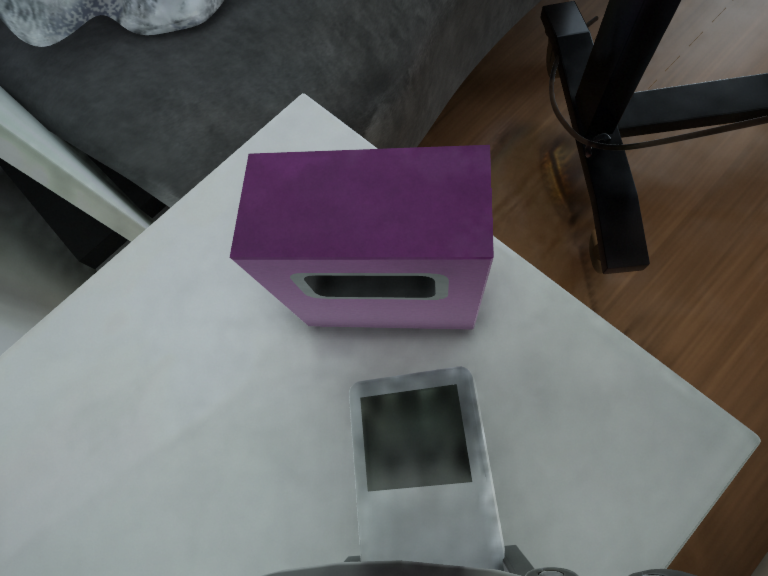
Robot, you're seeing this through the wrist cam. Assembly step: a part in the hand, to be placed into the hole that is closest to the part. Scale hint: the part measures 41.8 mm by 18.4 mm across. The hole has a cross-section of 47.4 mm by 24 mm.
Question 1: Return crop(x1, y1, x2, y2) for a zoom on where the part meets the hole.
crop(170, 186, 560, 576)
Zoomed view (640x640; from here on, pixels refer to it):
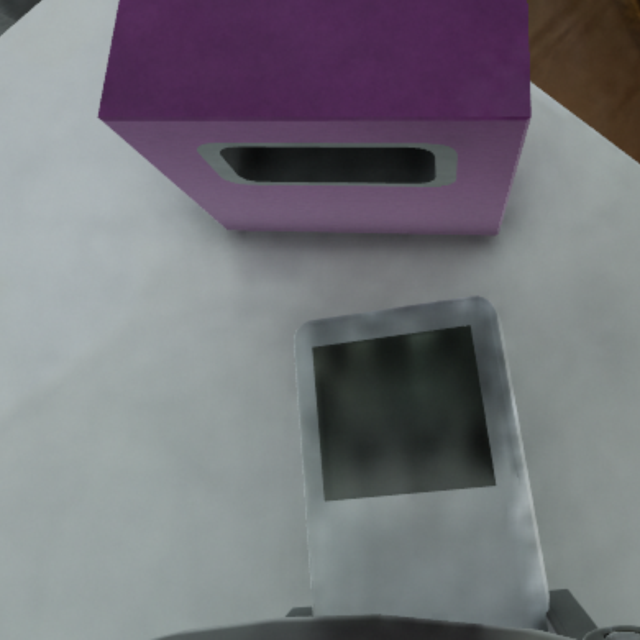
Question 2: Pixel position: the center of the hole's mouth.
(330, 166)
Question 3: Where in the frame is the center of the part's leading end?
(395, 312)
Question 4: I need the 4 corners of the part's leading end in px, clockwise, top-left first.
(292, 320), (487, 291), (494, 304), (317, 329)
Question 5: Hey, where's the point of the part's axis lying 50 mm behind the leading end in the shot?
(428, 584)
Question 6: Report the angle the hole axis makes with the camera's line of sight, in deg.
71°
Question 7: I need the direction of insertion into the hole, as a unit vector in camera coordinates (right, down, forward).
[0.05, -0.94, 0.33]
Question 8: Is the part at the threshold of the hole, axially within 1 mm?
No
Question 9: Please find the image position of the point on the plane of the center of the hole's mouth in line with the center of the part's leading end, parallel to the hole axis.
(400, 166)
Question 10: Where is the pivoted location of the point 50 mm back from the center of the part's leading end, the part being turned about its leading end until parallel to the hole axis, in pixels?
(386, 583)
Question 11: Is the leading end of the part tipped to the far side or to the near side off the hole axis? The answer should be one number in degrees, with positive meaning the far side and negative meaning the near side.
2
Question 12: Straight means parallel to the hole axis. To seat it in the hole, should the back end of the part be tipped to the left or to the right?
left
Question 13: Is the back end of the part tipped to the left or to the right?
right
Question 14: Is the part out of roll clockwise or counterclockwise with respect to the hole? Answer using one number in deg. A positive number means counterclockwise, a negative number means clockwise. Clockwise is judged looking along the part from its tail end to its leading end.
8
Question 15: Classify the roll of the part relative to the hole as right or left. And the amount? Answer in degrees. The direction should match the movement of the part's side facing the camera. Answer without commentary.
Left, 8°
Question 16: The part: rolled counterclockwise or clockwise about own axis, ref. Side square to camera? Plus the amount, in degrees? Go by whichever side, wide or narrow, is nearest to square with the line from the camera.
Counterclockwise, 11°
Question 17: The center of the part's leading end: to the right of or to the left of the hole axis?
Right
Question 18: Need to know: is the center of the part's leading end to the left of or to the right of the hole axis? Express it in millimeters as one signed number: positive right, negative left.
15.7
